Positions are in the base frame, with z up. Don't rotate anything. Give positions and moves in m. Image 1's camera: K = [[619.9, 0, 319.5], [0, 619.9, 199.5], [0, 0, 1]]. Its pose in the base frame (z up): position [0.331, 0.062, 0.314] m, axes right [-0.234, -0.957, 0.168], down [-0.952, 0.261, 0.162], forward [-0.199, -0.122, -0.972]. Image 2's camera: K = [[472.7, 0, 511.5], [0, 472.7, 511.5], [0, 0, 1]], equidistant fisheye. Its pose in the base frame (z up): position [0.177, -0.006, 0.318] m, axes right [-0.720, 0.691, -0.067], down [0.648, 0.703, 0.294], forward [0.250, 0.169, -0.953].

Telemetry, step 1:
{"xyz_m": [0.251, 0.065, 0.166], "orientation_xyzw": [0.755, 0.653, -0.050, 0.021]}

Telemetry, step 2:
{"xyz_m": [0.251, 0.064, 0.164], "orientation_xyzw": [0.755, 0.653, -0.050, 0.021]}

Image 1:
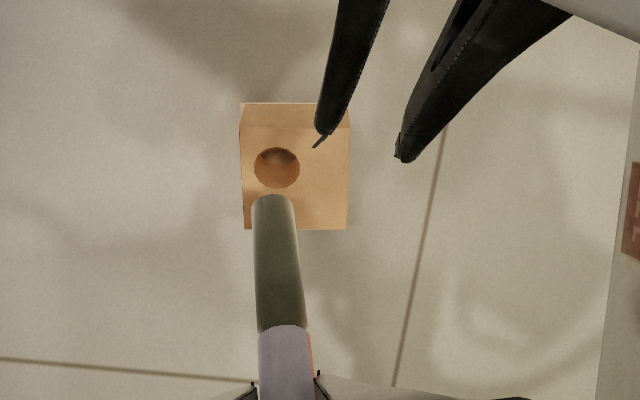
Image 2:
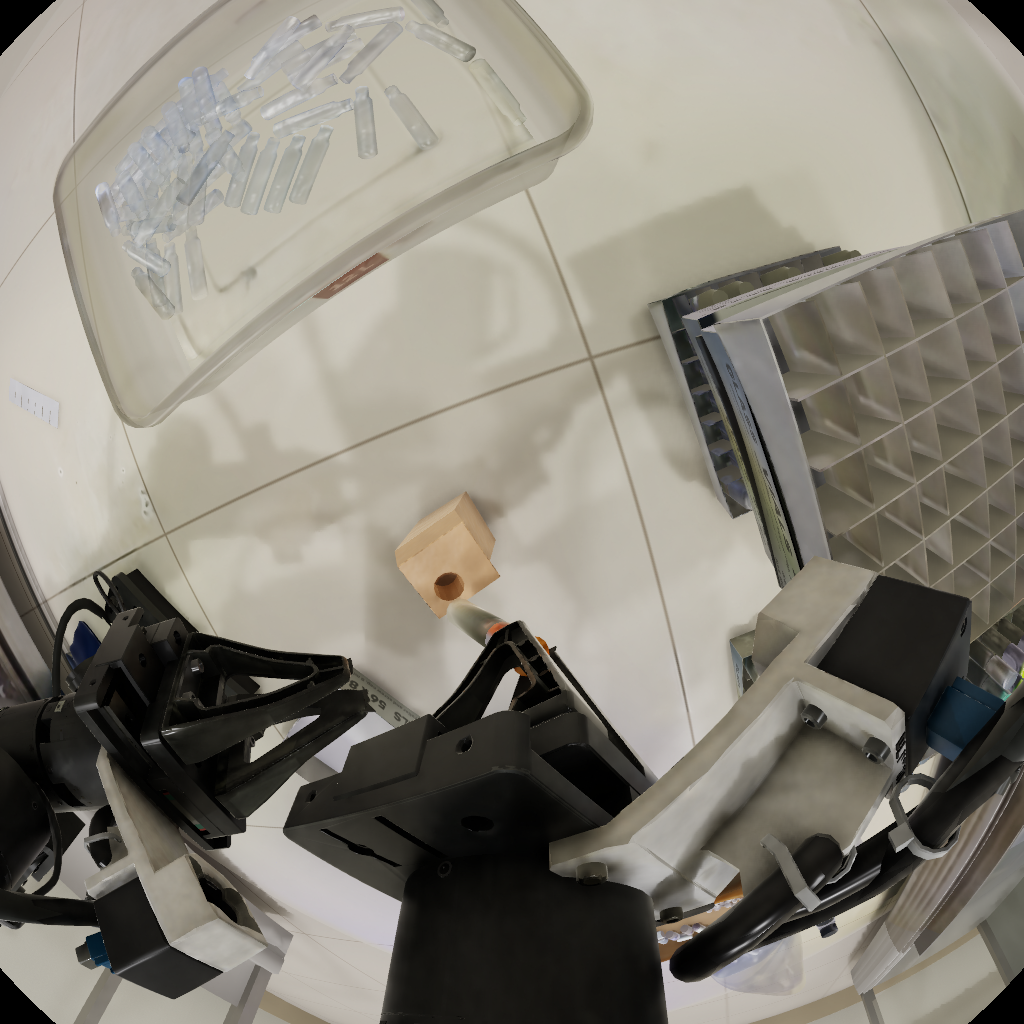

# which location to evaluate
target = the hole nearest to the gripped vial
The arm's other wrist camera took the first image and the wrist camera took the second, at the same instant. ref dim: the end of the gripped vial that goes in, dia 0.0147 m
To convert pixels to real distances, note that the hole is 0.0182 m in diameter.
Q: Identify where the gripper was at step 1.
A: [0.251, 0.065, 0.166]
